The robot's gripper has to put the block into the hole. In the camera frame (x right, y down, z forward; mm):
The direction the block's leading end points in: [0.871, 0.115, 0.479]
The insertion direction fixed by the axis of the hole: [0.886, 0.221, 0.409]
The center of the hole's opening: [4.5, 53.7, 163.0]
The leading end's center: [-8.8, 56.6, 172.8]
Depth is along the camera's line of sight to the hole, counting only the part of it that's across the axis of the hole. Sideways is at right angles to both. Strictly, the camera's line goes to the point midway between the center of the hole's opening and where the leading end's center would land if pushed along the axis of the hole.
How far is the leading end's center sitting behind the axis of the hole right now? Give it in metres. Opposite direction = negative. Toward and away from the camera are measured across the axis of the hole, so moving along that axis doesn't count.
0.015
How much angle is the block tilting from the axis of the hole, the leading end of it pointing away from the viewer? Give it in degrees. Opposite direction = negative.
2
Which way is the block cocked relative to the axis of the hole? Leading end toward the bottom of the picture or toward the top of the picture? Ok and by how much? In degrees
7° up
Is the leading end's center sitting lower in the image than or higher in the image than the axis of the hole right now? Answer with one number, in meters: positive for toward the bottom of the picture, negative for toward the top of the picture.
0.001
